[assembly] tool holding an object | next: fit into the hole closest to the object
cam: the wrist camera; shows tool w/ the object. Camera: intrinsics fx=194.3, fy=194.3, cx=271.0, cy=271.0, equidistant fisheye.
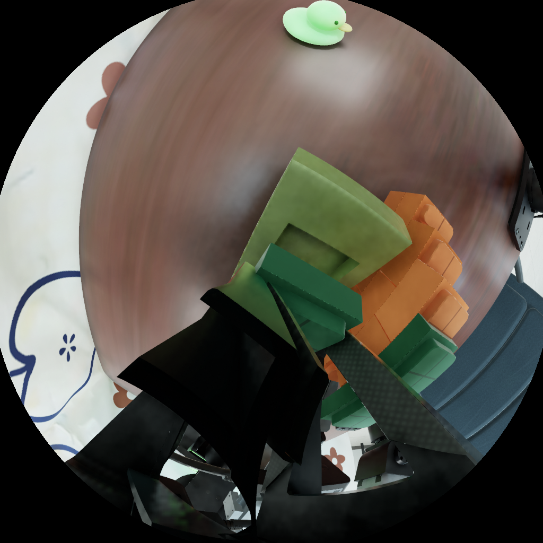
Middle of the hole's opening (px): (305, 267)
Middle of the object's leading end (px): (292, 297)
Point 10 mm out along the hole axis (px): (301, 285)
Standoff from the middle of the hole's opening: 24.2 mm
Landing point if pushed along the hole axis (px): (302, 247)

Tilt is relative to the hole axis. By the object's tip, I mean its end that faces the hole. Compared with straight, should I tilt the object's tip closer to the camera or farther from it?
Closer to the camera.

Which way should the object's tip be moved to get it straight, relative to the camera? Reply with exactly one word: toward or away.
toward

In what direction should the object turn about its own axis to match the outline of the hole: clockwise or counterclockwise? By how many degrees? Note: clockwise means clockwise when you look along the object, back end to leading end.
Counterclockwise, 1°

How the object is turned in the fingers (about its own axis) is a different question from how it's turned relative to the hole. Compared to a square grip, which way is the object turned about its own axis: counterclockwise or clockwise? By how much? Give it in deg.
Counterclockwise, 9°

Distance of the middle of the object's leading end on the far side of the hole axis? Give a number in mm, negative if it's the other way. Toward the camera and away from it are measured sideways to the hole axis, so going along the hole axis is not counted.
-11.8

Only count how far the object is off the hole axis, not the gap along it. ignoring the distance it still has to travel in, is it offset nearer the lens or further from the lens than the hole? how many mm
nearer the lens, 11.8 mm

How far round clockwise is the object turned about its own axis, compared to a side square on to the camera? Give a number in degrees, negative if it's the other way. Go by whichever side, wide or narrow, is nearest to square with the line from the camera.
23
